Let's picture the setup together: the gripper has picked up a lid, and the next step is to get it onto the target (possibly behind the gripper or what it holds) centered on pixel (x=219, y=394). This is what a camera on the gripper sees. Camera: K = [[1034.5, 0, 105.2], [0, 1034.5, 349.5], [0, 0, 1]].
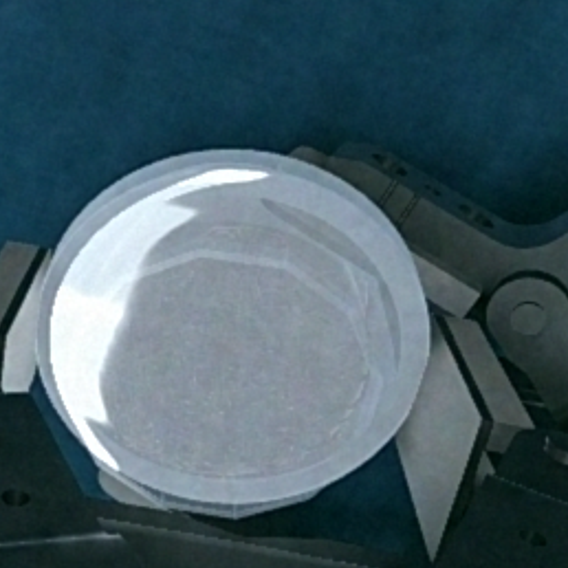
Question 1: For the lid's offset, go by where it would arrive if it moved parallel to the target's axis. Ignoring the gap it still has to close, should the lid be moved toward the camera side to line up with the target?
No
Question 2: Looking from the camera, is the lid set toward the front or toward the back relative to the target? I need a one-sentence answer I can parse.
It is set toward the front.
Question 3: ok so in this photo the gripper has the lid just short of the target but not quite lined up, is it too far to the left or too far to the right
too far to the right
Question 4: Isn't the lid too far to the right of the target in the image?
Yes
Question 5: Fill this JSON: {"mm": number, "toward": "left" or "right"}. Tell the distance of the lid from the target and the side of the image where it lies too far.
{"mm": 0.7, "toward": "right"}
